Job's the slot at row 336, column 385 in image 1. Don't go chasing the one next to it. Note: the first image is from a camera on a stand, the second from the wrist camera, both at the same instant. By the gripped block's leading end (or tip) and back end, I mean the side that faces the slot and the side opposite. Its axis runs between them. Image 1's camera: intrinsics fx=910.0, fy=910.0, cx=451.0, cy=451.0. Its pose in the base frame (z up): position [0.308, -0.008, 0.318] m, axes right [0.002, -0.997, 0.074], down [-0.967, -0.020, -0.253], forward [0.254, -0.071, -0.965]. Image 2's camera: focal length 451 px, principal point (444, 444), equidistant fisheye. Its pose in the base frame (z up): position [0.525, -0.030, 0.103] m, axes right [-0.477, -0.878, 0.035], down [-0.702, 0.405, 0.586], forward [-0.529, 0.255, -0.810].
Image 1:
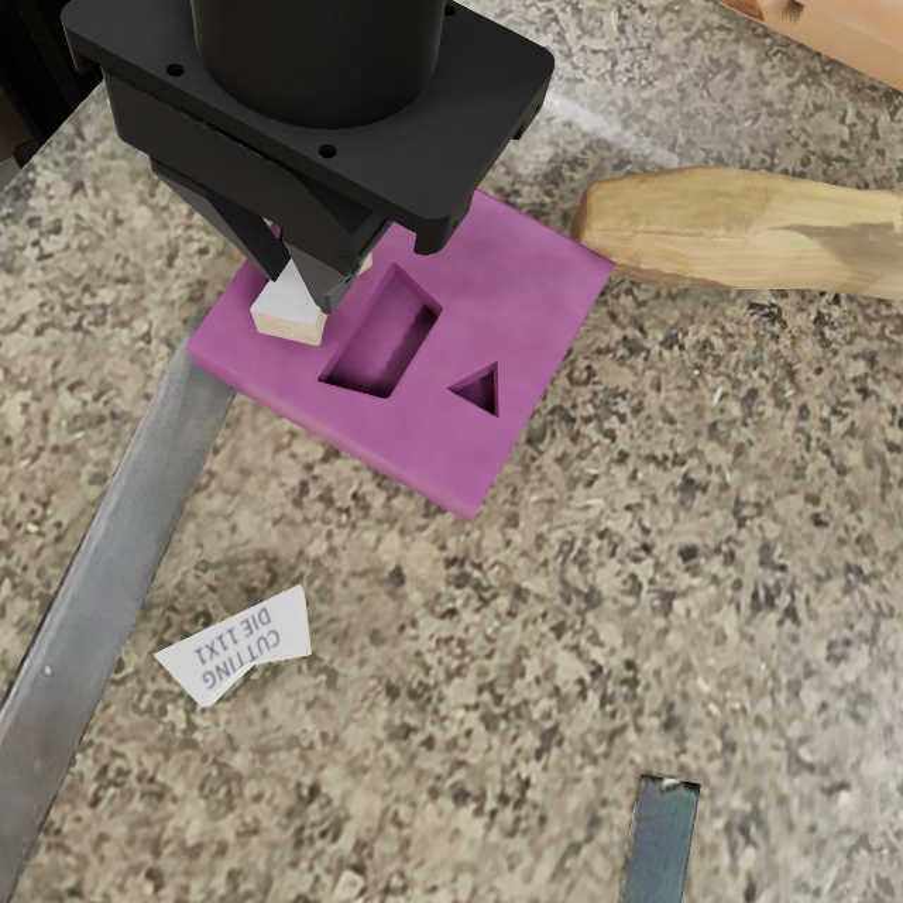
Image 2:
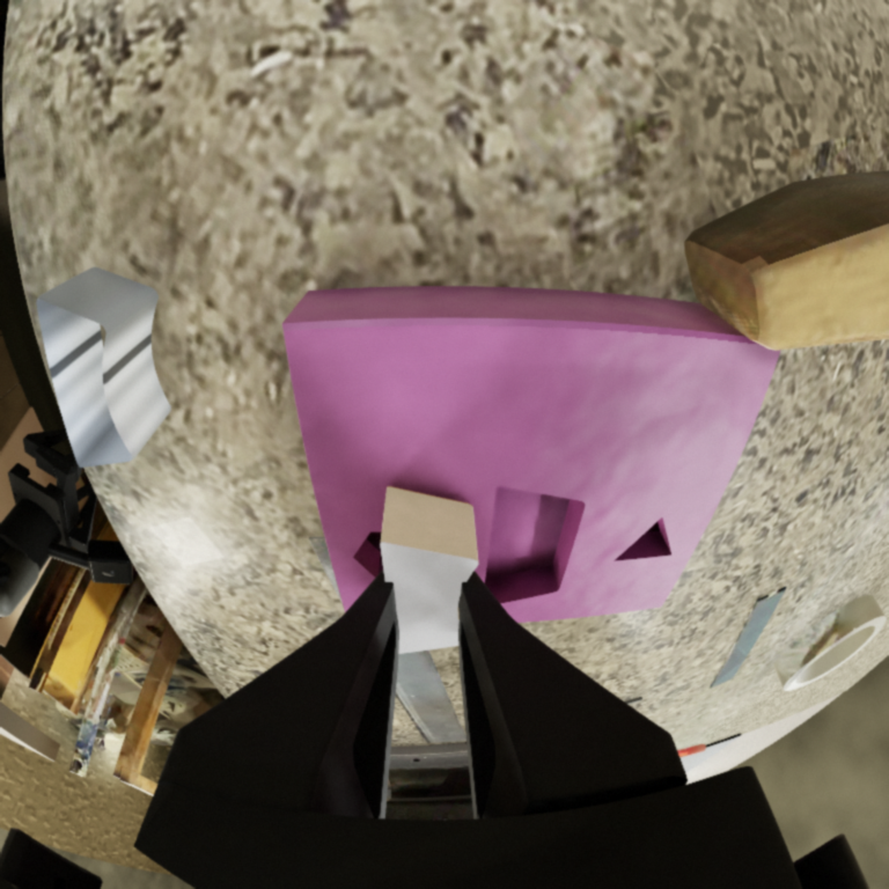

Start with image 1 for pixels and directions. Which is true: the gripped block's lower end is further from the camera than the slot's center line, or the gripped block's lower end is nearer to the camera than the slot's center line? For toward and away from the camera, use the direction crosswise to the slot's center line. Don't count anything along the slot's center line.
Further

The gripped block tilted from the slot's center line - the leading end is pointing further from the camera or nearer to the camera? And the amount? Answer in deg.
Nearer, 0.9 degrees

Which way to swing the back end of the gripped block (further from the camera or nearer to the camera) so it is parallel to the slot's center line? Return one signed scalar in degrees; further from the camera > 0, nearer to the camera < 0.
-0.9
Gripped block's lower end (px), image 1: (320, 290)
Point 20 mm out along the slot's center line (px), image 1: (386, 313)
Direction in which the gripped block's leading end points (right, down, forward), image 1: [-0.06, 0.27, 0.96]
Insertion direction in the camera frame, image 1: [-0.07, 0.25, 0.96]
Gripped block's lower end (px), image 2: (431, 553)
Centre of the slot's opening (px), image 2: (530, 553)
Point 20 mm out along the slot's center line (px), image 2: (543, 613)
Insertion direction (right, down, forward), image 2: [-0.03, -0.59, 0.81]
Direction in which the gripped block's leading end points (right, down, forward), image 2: [-0.02, -0.58, 0.82]
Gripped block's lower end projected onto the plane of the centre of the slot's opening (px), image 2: (431, 550)
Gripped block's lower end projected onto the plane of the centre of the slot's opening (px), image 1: (320, 291)
